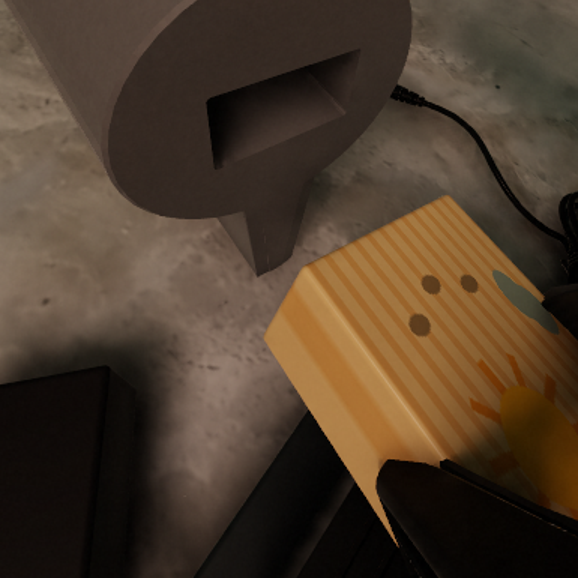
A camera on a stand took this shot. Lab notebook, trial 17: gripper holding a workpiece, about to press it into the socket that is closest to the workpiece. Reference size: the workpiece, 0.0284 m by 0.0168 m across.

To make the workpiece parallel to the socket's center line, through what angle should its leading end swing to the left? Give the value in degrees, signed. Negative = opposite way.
0

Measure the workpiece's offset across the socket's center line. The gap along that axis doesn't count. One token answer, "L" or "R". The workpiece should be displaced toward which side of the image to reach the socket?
R

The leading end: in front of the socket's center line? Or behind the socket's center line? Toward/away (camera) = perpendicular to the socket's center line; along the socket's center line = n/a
in front

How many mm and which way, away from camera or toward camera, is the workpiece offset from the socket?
7.2 mm toward the camera.

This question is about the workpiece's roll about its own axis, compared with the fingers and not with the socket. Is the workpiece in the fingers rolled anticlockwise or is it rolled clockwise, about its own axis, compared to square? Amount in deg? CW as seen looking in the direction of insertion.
clockwise, 14 deg

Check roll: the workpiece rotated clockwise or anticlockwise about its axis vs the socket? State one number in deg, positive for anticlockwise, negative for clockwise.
-16

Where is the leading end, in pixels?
(362, 257)

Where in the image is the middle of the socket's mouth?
(289, 108)

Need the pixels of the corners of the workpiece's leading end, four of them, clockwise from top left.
(300, 264), (448, 191), (400, 253), (259, 337)

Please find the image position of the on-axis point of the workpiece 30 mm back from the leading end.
(518, 452)

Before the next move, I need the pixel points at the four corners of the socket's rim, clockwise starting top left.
(205, 99), (361, 47), (346, 114), (214, 170)

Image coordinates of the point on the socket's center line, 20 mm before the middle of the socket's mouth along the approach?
(355, 186)

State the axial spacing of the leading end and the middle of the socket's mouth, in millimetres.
31.7 mm

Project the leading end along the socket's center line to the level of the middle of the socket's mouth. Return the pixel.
(244, 110)

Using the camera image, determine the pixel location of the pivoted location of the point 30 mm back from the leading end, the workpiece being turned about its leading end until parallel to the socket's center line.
(518, 452)
